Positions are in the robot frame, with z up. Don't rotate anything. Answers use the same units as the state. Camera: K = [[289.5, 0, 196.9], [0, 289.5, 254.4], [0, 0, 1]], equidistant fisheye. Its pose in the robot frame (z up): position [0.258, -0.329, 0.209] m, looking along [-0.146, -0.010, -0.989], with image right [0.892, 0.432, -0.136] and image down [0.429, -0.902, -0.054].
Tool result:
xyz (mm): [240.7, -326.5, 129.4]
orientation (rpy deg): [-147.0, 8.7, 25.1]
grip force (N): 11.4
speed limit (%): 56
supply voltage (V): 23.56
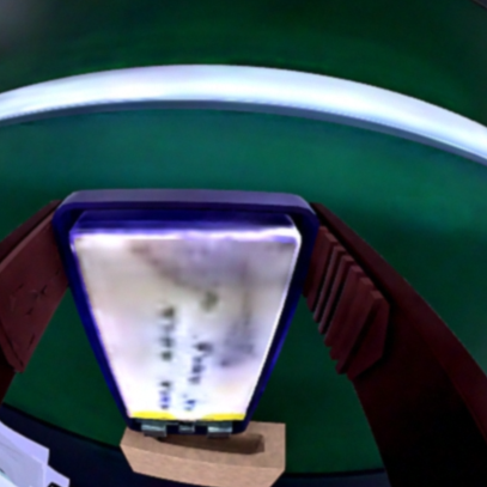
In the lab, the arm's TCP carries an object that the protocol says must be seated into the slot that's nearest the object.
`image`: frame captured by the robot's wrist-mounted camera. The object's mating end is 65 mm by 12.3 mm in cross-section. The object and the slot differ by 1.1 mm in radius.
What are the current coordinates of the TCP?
[240.7, -326.5, 129.4]

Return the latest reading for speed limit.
56%

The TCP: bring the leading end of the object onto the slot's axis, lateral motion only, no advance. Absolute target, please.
[252.6, -324.0, 132.1]
